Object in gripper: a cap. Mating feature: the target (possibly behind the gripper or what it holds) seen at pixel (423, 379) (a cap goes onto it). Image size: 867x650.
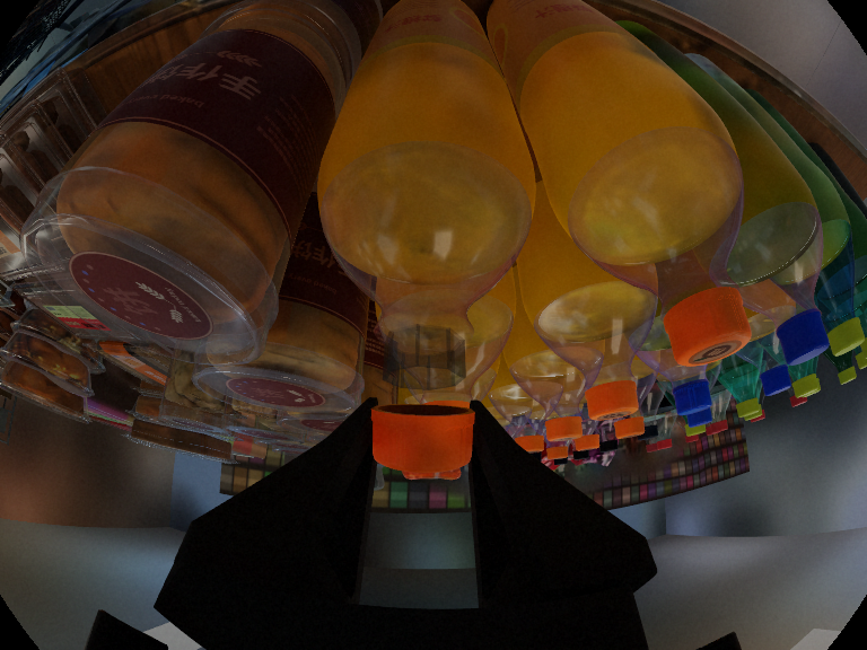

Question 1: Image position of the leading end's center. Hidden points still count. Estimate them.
(423, 409)
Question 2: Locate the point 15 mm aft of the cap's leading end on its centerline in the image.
(422, 457)
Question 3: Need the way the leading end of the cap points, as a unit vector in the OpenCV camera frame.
[0.03, -0.99, 0.13]
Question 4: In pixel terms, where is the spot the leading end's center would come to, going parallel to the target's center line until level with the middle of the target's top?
(423, 379)
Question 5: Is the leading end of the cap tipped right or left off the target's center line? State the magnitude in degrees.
Right, 1°
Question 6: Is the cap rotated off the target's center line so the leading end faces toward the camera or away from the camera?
Toward
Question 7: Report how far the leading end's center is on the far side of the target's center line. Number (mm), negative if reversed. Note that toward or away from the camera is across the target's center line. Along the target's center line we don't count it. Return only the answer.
0.3
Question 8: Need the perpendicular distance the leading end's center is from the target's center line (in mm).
0.3 mm
